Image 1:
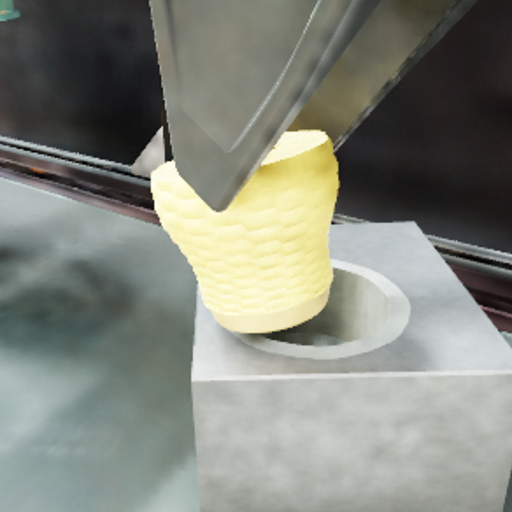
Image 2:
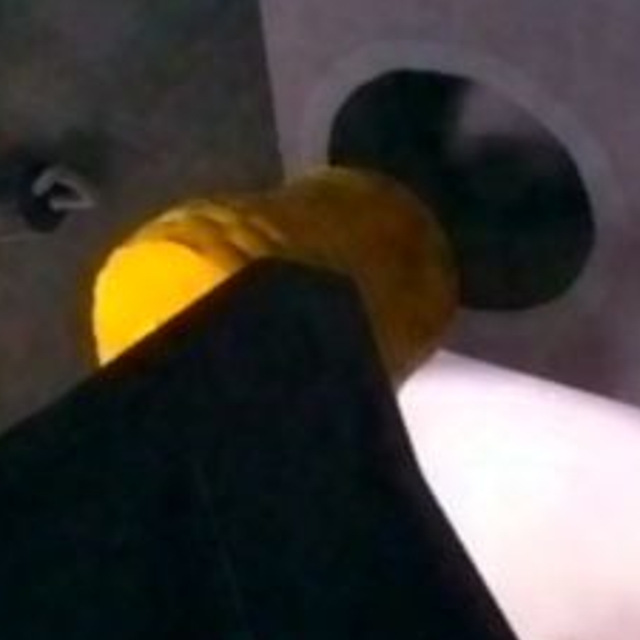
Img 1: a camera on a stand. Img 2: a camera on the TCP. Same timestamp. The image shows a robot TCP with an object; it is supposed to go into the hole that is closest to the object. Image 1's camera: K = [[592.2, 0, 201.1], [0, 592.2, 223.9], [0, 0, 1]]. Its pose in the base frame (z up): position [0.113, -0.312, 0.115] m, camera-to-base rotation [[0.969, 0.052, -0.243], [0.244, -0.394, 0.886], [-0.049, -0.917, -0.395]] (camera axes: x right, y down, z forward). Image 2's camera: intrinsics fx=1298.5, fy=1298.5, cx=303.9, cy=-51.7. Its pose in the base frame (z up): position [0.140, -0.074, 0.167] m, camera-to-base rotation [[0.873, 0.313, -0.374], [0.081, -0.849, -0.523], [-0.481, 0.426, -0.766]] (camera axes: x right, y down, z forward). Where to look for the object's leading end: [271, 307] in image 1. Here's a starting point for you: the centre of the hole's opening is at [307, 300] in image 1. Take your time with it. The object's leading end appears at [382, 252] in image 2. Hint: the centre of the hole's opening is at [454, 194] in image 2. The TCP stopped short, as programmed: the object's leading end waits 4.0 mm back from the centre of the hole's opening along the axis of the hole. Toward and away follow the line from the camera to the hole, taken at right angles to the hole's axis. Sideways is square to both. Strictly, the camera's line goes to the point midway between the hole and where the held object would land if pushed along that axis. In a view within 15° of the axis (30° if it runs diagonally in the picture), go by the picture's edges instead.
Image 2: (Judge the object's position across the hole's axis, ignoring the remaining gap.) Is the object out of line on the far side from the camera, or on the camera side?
On the far side from the camera, 12.7 mm.
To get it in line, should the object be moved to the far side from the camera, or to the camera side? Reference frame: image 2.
To the camera side, 12.7 mm.
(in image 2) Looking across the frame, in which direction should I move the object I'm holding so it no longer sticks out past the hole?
To the right.
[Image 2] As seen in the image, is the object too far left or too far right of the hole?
Too far left
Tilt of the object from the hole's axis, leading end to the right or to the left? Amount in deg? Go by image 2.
right, 13°
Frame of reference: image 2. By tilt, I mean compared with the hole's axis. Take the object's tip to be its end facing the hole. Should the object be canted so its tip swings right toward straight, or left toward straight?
Left
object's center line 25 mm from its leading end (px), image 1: [248, 199]
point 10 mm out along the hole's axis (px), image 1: [308, 262]
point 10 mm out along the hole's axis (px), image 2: [422, 239]
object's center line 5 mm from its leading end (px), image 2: [359, 269]
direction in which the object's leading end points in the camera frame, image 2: [0.64, -0.28, 0.71]
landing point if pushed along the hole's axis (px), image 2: [395, 234]
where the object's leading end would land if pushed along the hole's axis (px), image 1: [271, 322]
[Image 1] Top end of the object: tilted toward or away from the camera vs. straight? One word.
away
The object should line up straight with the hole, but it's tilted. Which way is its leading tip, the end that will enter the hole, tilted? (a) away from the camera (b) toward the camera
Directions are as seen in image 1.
b
